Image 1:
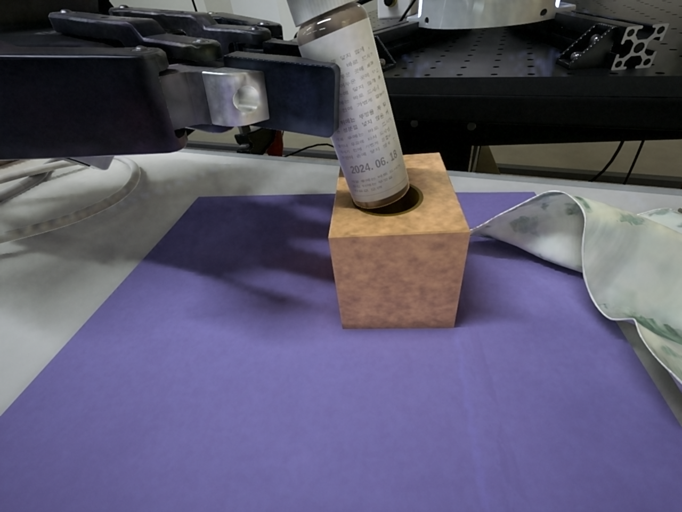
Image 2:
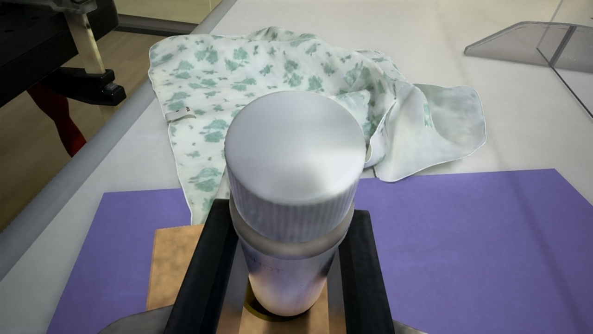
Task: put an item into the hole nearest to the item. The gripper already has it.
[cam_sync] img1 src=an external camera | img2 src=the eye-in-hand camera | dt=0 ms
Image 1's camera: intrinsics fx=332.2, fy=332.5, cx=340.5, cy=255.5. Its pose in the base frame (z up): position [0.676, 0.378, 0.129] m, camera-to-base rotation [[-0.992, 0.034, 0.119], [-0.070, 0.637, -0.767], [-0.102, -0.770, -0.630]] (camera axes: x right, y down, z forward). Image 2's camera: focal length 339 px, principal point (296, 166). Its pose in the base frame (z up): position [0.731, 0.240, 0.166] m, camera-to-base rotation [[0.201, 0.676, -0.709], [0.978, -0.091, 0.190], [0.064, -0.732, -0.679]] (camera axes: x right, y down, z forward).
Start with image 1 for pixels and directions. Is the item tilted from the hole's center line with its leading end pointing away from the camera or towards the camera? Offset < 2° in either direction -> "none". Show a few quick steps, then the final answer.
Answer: If it were straight, the item would be seen about 61° from end-on
It's seen about 66° from end-on
Its top leans 66 - 61 = 5° away from the camera, so its leading end points towards the camera
Answer: Towards
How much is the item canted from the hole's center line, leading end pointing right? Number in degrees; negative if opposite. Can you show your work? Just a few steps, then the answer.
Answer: Leading end at (381, 195)
50 mm back along its center line: (342, 63)
If it were straight, that would be at (378, 56)
The difference has a component of 36.7 px left
At about 3.07 px/mm, that's 36.7 / 3.07 = 12.0 mm
Its top leans asin(12.0 / 50) = 14° that way, so its leading end points right
Answer: 14
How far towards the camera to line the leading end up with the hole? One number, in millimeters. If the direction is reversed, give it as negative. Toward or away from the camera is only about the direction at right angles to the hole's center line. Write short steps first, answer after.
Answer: Image 1: leading end at (381, 195), hole at (387, 197)
Image 2: leading end at (287, 279), hole at (278, 278)
Let g be the gap along the axis, d the offset away from image 1's camera, and s the offset to the right in image 1
s ≈ -2.2 mm
In image 1 it looks 0.9 mm out along the axis: 0.87 g + 0.5 d = 0.9
In image 2 it looks 2.9 mm across the axis (right is positive): -0.98 d - 0.19 s = 2.9
Solving: g = 2.5 mm, d = -2.5 mm
Answer: -2.5
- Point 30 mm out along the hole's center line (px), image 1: (386, 125)
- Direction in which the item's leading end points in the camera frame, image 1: [0.33, 0.78, 0.53]
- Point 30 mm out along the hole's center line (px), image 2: (281, 225)
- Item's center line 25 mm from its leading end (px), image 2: (288, 255)
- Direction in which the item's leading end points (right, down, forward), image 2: [-0.04, 0.54, 0.84]
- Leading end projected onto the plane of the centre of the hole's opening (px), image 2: (286, 283)
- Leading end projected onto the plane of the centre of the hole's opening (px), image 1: (382, 200)
